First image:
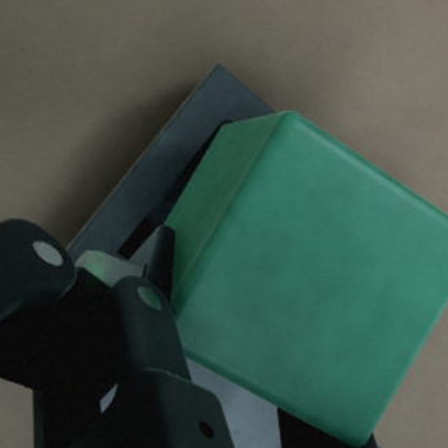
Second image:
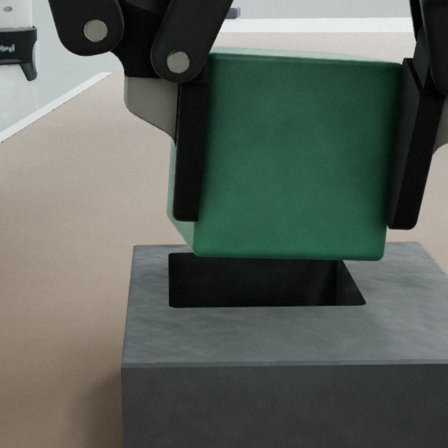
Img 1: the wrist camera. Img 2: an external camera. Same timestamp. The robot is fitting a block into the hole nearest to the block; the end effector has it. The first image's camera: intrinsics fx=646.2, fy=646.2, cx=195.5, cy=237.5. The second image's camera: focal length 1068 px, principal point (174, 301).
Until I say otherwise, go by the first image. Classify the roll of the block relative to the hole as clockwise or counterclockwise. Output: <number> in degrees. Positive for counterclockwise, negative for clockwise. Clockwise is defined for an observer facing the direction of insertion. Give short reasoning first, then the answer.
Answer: Across its leading end, its midline runs from (204, 333) to (299, 172)
Matched to the hole, that would run from (194, 326) to (309, 179)
So it's rolled about 8° counterclockwise
=> +8

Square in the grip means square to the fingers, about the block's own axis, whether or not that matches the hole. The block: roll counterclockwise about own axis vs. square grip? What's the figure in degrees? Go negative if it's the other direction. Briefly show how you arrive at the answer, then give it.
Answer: Across its leading end, its midline runs from (204, 333) to (299, 172)
Square in the fingers, that would run from (195, 327) to (308, 179)
So it's rolled about 7° counterclockwise
=> +7

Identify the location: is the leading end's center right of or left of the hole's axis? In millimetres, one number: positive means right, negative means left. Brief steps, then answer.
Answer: Leading end at (252, 252), hole at (238, 244)
Gap along the axis ≈ 10.5 mm
Pushed straight in, it lands at (244, 247)
Its miss has a component of 6.5 px right
Scale that way ≈ 3.5 px/mm
Offset = 6.5 / 3.5 = 1.9 mm
=> +1.9
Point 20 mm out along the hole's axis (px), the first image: (252, 254)
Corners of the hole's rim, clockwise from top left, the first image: (226, 115), (360, 230), (249, 366), (110, 259)
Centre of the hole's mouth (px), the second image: (259, 277)
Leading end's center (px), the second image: (267, 239)
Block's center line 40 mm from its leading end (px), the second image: (280, 90)
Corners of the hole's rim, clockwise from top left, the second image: (168, 252), (337, 250), (367, 305), (168, 308)
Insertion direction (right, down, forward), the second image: [0.01, 0.95, 0.32]
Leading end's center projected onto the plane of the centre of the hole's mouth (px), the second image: (267, 276)

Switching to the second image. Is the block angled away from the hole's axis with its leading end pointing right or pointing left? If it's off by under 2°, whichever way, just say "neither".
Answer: Left

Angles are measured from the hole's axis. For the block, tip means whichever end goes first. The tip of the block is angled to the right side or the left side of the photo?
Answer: It is angled to the left side.
